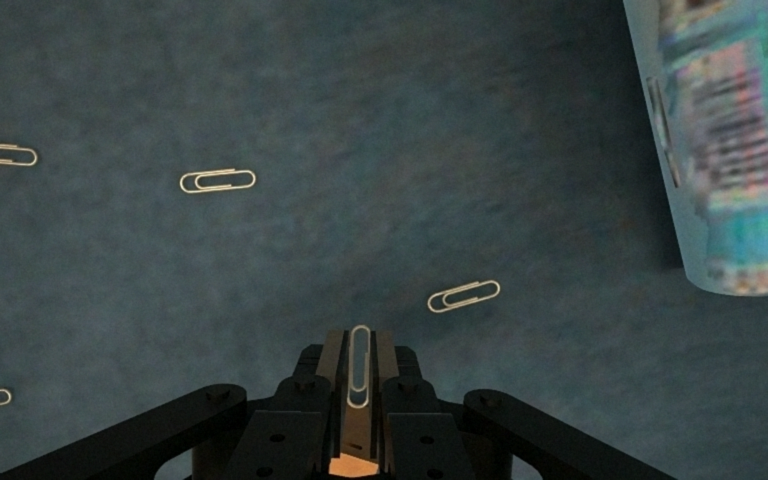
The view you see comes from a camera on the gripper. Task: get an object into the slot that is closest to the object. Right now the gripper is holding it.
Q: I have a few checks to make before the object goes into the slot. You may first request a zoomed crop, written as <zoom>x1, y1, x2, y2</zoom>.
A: <zoom>260, 290, 450, 480</zoom>
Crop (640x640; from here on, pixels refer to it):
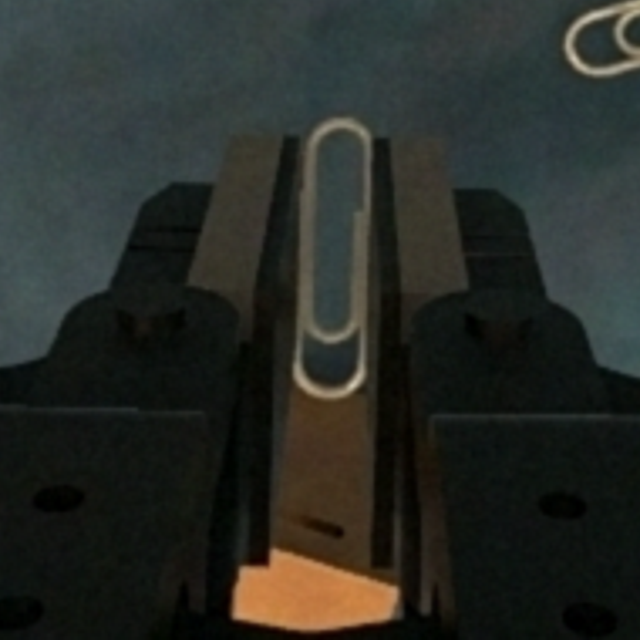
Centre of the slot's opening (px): (303, 520)
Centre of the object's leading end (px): (329, 398)
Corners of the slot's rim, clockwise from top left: (263, 501), (345, 527), (343, 540), (260, 513)
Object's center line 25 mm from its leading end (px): (336, 155)
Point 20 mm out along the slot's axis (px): (363, 345)
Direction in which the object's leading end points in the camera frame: [-0.04, 0.98, 0.17]
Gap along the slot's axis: 16.1 mm
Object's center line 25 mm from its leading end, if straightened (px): (407, 164)
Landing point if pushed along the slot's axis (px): (279, 543)
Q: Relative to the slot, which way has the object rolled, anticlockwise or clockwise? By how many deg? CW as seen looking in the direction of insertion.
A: Anticlockwise, 3.6°
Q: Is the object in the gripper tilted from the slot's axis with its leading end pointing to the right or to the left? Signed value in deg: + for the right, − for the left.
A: 15.6
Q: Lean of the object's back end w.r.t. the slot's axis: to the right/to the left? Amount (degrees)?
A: Left, 15.6°
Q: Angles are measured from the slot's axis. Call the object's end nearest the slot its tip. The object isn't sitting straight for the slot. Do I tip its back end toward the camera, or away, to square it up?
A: Away
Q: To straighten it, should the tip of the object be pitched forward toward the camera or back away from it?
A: The tip should be pitched forward toward the camera.
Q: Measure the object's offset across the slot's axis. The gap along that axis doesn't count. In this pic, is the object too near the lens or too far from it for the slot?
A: Too near
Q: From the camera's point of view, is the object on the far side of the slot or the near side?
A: The near side
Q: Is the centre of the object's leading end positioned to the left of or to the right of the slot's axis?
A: Left
